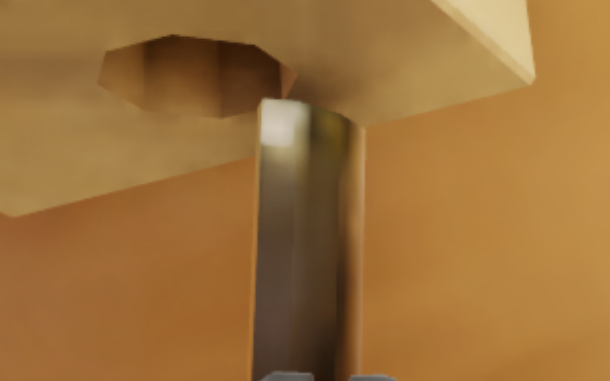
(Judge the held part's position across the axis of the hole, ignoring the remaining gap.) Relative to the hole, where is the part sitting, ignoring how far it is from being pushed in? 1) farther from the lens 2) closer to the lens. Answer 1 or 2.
1
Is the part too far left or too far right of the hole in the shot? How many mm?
Right, 7.7 mm
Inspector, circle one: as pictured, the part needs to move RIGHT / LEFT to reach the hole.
Left
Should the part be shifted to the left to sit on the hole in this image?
Yes
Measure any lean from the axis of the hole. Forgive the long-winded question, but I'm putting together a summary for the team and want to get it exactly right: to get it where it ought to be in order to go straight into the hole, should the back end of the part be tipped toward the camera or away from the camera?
Toward
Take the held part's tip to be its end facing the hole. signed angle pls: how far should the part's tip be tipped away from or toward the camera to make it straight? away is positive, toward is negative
+7°
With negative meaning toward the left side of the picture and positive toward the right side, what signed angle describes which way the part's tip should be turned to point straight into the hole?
-5°
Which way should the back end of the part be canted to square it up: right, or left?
It should be canted right.
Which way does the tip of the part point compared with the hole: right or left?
Right
